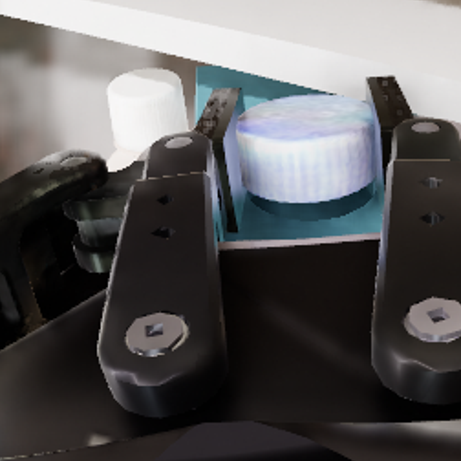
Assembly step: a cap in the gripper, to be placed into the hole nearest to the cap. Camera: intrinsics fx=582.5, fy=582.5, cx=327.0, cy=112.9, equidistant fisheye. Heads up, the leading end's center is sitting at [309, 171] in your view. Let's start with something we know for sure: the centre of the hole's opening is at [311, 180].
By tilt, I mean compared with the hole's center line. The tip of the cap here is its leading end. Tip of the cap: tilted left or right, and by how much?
Right by 3°
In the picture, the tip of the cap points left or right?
right
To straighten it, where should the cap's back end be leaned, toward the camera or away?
It should be leaned toward the camera.
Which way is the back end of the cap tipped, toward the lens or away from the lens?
Away from the lens
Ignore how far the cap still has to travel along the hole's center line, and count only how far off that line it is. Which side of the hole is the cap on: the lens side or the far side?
the lens side
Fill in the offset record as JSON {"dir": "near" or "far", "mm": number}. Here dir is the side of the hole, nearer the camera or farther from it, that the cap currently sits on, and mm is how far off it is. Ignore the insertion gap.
{"dir": "near", "mm": 10.3}
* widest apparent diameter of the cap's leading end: 139 px
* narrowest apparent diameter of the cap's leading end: 59 px
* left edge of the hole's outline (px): [244, 182]
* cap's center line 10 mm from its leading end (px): [306, 131]
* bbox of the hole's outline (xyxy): [244, 147, 377, 220]
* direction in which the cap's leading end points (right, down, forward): [0.06, 0.94, 0.33]
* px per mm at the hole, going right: 3.9
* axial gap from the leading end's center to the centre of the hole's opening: 9.4 mm
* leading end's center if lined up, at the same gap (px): [310, 149]
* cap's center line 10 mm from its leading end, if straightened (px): [308, 133]
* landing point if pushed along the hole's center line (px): [310, 203]
